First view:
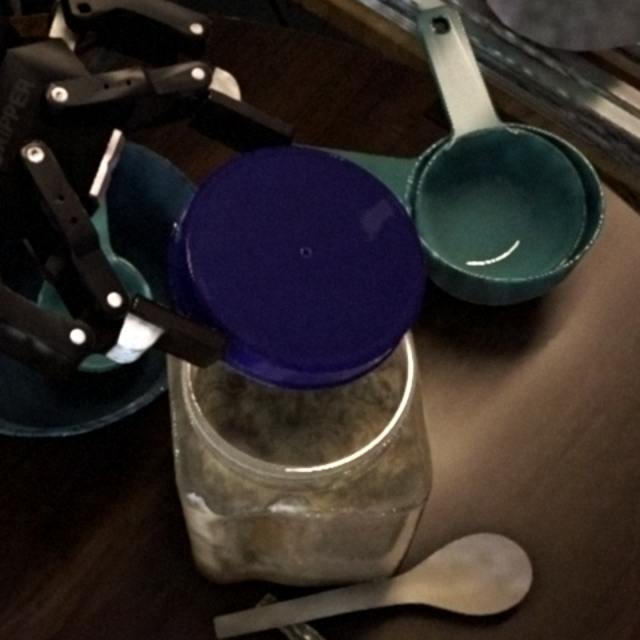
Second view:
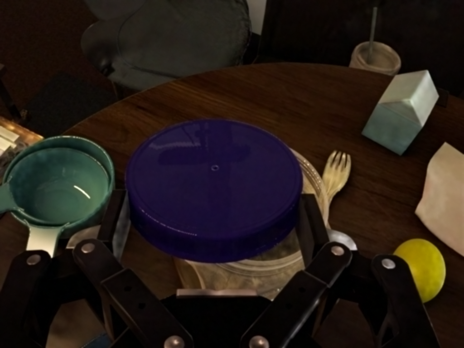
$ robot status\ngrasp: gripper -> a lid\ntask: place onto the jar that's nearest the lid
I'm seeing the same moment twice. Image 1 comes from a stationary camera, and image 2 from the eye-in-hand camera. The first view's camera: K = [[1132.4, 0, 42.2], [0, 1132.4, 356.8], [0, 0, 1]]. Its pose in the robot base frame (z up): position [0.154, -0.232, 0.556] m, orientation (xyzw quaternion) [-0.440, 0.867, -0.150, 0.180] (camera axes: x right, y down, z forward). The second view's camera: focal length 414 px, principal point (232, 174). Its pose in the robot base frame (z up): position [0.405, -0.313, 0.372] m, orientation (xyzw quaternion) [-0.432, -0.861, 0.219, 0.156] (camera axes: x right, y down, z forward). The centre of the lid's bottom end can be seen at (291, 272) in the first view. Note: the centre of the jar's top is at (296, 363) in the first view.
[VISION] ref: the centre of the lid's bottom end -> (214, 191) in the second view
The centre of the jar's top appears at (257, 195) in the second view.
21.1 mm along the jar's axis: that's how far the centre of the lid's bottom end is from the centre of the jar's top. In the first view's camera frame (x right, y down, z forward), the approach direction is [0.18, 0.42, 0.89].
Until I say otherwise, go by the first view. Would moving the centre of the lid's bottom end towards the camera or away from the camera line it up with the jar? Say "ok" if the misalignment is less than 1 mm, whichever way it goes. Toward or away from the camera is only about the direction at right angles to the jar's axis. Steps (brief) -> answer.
The first view: bottom at (291, 272), jar at (296, 363)
The second view: bottom at (214, 191), jar at (257, 195)
Let g be the gap along the axis, d the offset away from the first view's camera, and s the offset to the right in the first view
s ≈ -3.1 mm
In the first view it looks 34.1 mm out along the axis: 0.41 g + 0.91 d + 0.01 s = 34.1
In the second view it looks -4.0 mm out along the axis: 0.49 g - 0.43 d + 0.76 s = -4.0
Solving: g = 21.2 mm, d = 28.0 mm
Final answer: towards
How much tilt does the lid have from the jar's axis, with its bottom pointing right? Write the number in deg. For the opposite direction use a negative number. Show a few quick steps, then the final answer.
Bottom at (291, 272)
10 mm back along its center line: (300, 260)
If it were straight, that would be at (292, 259)
The difference has a component of 8.1 px right
At about 2.79 px/mm, that's 8.1 / 2.79 = 2.9 mm
Its top leans asin(2.9 / 10) = 17° that way, so its bottom points left
Final answer: -17
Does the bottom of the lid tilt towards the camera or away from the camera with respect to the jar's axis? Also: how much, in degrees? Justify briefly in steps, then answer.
Bottom at (291, 272)
10 mm back along its center line: (300, 260)
If it were straight, that would be at (292, 259)
The difference has a component of 1.0 px towards the camera
At about 2.38 px/mm, that's 1.0 / 2.38 = 0.4 mm
Its top leans asin(0.4 / 10) = 2° that way, so its bottom points away from the camera
Final answer: away, 2°
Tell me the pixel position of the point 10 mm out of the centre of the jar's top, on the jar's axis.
(296, 352)
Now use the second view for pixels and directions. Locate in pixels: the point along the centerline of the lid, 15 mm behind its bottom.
(215, 170)
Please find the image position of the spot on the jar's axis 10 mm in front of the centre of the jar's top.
(259, 187)
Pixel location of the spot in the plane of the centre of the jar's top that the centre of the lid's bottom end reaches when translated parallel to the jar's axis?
(213, 208)
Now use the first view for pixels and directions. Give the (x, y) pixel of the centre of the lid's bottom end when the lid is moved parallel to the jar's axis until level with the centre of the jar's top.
(290, 298)
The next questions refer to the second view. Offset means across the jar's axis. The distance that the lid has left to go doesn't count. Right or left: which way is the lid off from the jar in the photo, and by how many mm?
Left, 24.4 mm
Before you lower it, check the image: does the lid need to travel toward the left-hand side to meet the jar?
No
